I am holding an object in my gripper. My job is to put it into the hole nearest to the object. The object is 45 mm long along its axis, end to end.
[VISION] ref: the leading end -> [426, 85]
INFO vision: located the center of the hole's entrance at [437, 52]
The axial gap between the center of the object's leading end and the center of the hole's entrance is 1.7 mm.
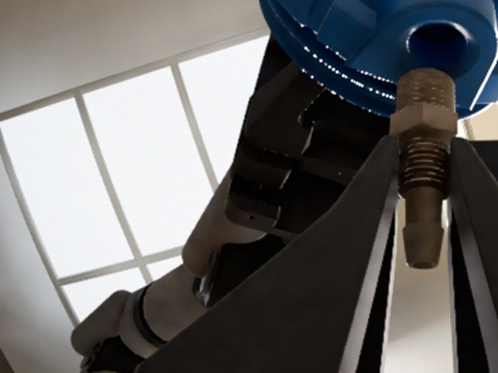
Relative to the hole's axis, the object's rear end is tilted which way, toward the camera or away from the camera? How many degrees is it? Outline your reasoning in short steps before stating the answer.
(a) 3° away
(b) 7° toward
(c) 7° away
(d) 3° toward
Leading end at [426, 85]
30 mm back along its center line: [423, 198]
If it were straight, that would be at [423, 194]
The difference has a component of 4.5 px away from the camera
At about 2.59 px/mm, that's 4.5 / 2.59 = 1.7 mm
Its rear end leans asin(1.7 / 30) = 3° that way, so its leading end points toward the camera
Final answer: a
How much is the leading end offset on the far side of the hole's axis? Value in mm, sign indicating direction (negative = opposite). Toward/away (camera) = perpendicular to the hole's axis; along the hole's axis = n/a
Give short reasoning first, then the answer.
Leading end at [426, 85], hole at [437, 52]
Gap along the axis ≈ 1.7 mm
Pushed straight in, it lands at [426, 79]
Its miss has a component of 27.8 px away from the camera
Scale that way ≈ 3.08 px/mm
Offset = 27.8 / 3.08 = 9.0 mm
Final answer: +9.0
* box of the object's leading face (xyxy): [397, 66, 454, 102]
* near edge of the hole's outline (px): [437, 22]
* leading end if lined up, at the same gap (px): [437, 57]
